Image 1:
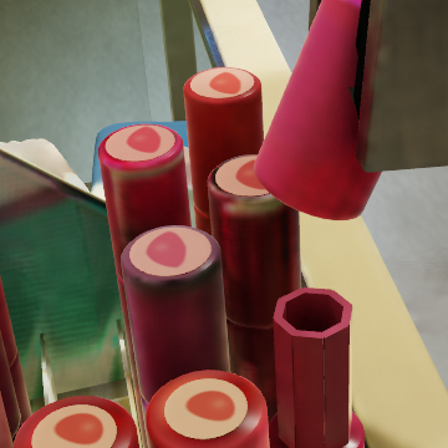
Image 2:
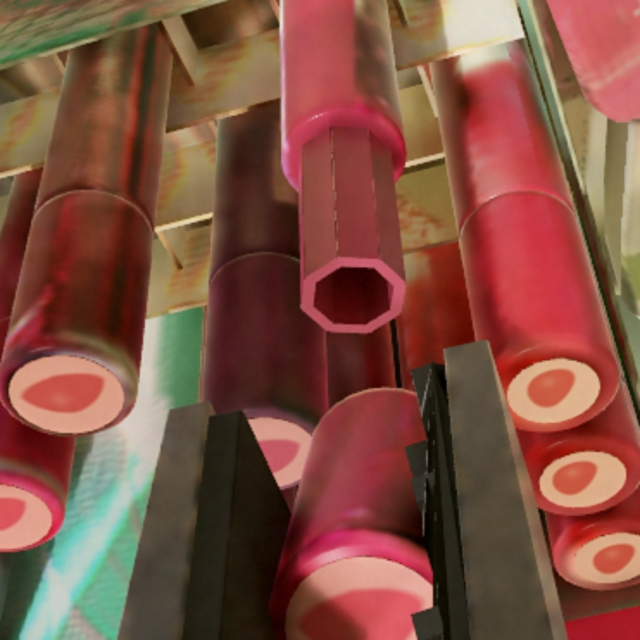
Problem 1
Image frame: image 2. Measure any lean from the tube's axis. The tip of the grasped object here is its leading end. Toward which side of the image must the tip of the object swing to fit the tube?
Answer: Left

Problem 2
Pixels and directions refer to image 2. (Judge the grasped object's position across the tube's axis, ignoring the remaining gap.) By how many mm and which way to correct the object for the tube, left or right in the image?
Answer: 3 mm left

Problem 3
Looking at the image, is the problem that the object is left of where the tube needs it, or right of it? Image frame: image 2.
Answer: It's right of it.

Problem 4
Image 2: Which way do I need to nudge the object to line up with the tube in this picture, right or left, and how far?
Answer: Left, 3 mm

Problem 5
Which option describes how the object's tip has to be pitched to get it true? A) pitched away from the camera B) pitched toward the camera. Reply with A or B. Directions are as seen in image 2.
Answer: B
